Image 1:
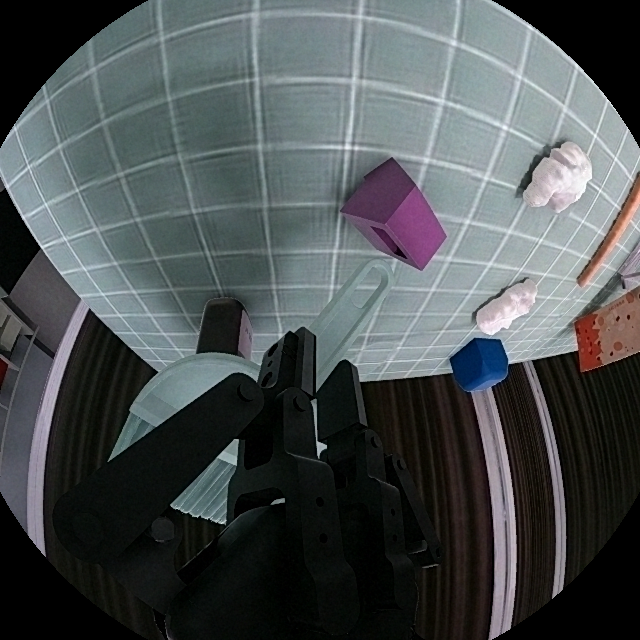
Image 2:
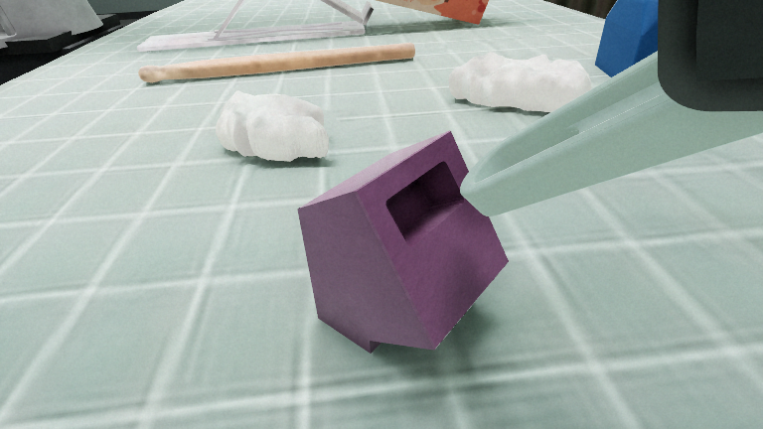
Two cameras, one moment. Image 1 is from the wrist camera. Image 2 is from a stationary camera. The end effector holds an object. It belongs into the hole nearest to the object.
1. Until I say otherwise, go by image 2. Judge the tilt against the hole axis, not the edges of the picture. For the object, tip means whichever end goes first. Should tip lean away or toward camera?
toward
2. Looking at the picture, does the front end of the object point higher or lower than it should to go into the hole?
lower
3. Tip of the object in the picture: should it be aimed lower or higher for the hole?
higher
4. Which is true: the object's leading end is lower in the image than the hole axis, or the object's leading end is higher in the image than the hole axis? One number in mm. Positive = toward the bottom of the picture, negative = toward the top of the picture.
-1.1
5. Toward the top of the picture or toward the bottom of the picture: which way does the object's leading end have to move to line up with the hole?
Down
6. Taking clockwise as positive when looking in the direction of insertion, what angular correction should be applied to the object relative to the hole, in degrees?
14°
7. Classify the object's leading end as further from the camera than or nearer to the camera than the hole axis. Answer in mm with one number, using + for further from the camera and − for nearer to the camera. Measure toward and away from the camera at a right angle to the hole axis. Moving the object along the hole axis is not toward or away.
8.0
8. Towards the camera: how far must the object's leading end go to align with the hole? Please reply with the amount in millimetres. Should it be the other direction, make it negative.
8.0
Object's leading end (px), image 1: (385, 264)
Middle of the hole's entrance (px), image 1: (389, 242)
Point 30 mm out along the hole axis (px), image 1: (353, 288)
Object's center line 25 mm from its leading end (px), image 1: (358, 300)
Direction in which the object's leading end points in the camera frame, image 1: [0.62, -0.78, 0.08]
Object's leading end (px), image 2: (476, 185)
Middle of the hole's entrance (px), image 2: (428, 201)
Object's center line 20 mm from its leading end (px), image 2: (542, 156)
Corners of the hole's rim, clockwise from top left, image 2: (384, 201), (445, 158), (465, 201), (408, 250)
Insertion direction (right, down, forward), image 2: [-0.63, 0.14, 0.76]
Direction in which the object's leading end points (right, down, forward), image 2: [-0.45, 0.23, 0.87]
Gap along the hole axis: 9.0 mm
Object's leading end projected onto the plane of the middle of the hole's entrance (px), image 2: (448, 192)
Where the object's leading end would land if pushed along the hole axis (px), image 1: (395, 251)
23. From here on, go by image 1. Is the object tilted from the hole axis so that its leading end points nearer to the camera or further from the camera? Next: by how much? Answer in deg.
13° further
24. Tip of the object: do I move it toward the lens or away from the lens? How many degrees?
Toward the lens, 13°
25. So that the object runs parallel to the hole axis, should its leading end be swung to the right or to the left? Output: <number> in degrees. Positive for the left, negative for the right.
-1
